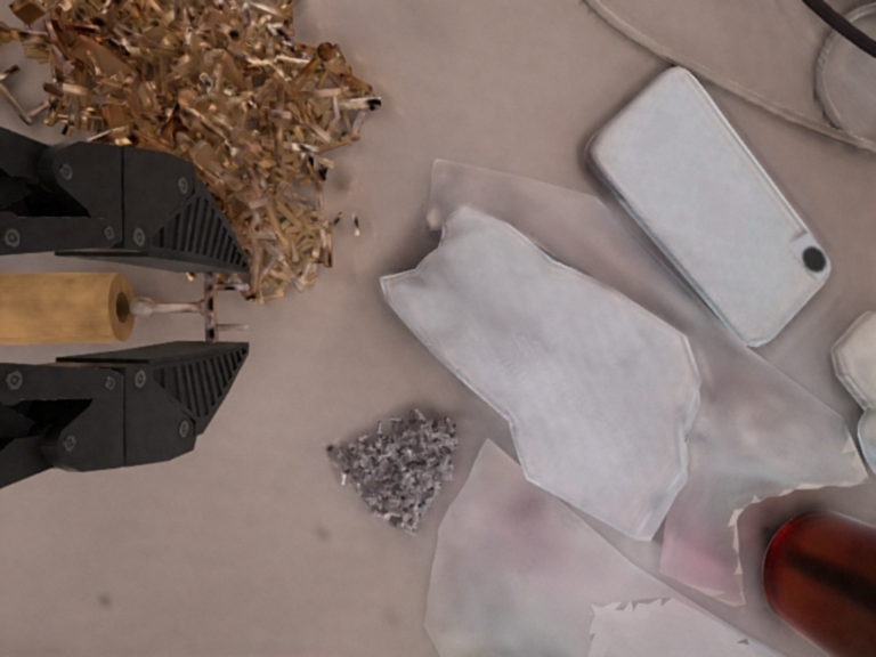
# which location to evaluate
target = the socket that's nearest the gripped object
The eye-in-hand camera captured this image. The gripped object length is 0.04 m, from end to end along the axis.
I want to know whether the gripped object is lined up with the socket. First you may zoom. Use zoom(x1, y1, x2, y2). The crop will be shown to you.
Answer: zoom(80, 250, 210, 380)
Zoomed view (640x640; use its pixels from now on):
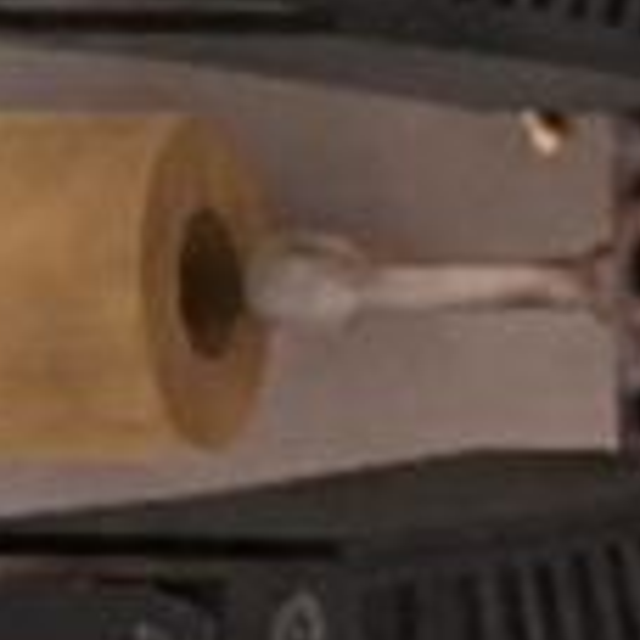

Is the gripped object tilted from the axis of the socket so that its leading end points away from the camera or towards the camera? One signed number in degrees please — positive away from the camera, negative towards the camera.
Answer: 1

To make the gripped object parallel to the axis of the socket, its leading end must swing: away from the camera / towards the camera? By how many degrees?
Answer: 1° towards

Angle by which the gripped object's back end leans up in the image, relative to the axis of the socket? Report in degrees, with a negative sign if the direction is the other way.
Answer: 0

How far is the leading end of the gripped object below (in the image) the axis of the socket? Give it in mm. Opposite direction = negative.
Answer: 0.2

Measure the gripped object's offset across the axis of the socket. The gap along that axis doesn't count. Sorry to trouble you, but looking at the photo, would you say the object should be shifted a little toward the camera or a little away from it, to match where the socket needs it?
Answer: away

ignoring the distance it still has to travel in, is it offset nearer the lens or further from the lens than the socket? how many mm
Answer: nearer the lens, 1.9 mm
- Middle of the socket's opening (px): x=209, y=284
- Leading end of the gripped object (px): x=257, y=286
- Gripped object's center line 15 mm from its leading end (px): x=476, y=284
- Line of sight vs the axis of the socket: 70°
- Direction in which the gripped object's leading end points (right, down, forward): [-0.99, 0.02, -0.17]
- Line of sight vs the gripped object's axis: 70°
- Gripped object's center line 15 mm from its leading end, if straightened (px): x=477, y=283
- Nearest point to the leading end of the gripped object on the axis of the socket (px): x=267, y=283
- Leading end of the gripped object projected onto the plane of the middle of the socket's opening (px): x=199, y=286
